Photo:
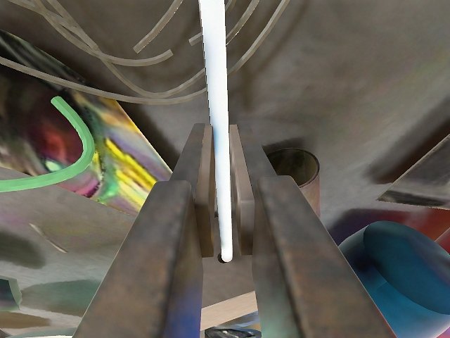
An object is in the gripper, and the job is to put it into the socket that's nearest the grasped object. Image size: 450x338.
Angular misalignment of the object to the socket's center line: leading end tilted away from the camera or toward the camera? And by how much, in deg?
toward, 4.4°

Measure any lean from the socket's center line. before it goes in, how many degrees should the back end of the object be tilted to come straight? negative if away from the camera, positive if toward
+4.4°

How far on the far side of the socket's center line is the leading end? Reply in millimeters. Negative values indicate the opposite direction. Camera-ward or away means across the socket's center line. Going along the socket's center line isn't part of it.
-1

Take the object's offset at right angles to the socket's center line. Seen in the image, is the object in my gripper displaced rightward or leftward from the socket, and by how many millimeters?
Rightward, 3 mm

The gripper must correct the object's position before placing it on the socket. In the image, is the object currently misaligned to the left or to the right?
To the right

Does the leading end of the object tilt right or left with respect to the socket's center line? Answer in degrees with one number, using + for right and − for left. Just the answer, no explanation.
1.4
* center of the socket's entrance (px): [223, 257]
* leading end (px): [227, 257]
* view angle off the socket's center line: 26.2°
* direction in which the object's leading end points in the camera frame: [0.04, 0.80, 0.60]
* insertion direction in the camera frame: [0.01, 0.75, 0.66]
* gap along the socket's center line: 1 mm
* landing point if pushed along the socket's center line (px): [227, 257]
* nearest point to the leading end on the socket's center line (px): [223, 256]
